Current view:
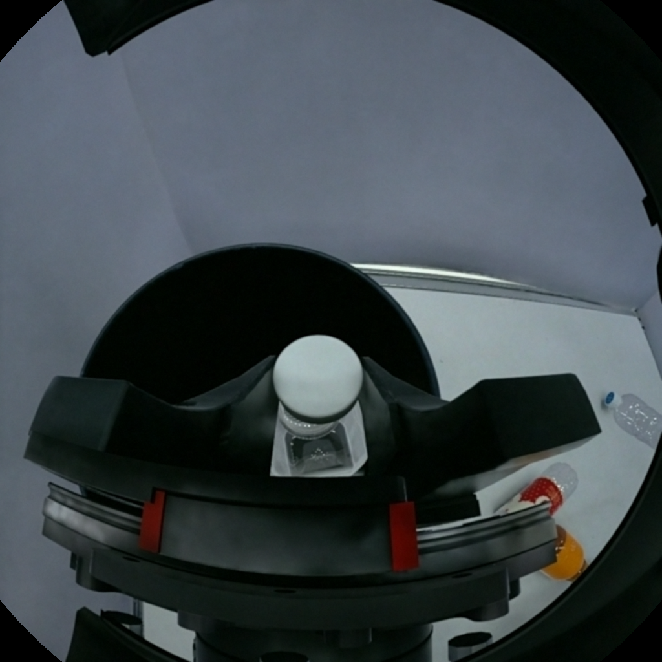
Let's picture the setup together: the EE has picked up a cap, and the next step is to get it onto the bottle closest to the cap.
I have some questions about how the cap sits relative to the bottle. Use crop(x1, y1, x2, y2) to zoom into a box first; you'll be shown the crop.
crop(220, 300, 400, 480)
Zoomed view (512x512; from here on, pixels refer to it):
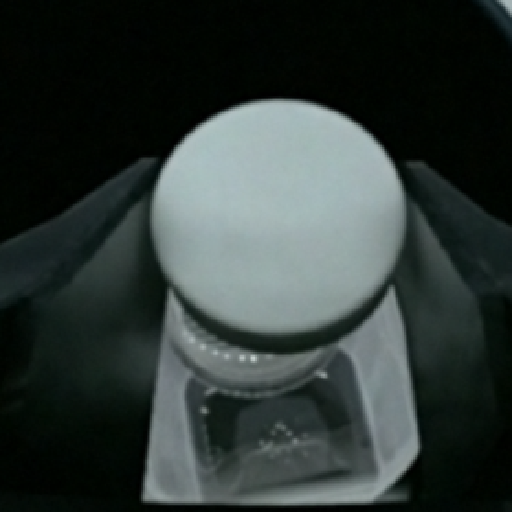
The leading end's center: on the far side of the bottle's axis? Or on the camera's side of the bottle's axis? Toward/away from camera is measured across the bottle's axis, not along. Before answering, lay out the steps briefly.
Leading end at (280, 238), bottle at (247, 275)
Gap along the axis ≈ 27.0 mm
Pushed straight on, it lands at (284, 290)
Its miss has a component of 19.5 px towards the camera
Scale that way ≈ 4.82 px/mm
Offset = 19.5 / 4.82 = 4.0 mm
Answer: Camera's side
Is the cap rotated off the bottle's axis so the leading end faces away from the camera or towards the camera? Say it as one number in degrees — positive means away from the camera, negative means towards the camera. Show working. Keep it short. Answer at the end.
If it were straight, the cap would be seen about 22° from end-on
It's seen about 22° from end-on
Its top leans 22 - 22 = 0°
Answer: 0
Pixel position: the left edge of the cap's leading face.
(161, 254)
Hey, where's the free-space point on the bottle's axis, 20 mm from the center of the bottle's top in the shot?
(240, 237)
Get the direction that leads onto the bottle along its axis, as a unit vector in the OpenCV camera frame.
[-0.01, 0.53, 0.85]
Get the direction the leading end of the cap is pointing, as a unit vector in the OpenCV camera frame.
[-0.01, 0.53, 0.85]
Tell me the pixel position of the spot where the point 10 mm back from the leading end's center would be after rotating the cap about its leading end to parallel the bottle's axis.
(278, 214)
